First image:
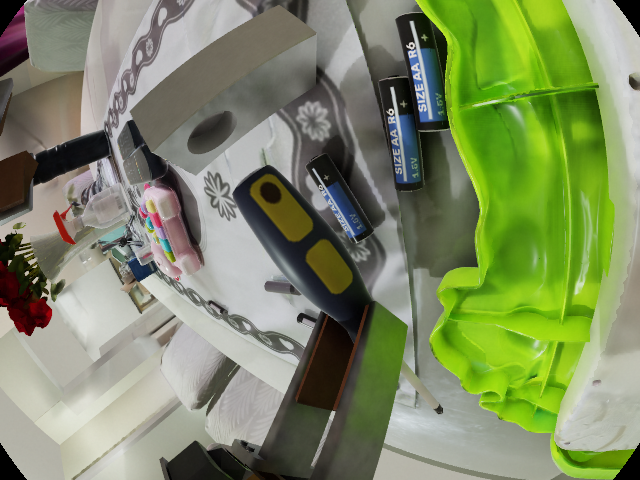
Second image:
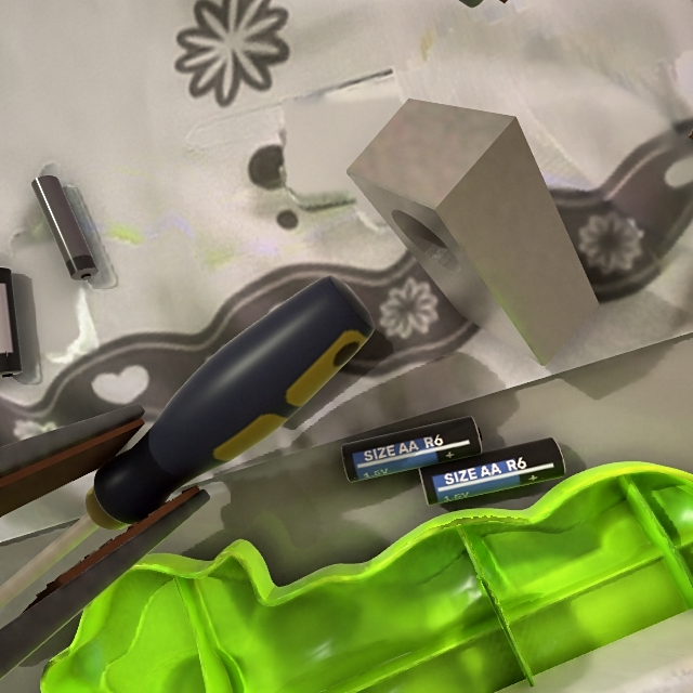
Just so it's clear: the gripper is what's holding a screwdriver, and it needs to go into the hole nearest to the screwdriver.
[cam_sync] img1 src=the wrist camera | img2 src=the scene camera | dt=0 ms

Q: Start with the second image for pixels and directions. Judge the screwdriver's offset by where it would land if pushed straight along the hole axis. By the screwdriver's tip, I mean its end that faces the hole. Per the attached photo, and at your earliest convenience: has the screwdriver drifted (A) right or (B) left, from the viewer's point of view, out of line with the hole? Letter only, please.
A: B
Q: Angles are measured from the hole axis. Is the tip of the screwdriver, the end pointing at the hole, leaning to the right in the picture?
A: Yes
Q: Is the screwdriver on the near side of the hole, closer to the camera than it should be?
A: No
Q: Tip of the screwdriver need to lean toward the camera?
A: No
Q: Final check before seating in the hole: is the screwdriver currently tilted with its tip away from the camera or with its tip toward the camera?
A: It is tilted with its tip 10° toward the camera.
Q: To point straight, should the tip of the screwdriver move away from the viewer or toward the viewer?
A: away
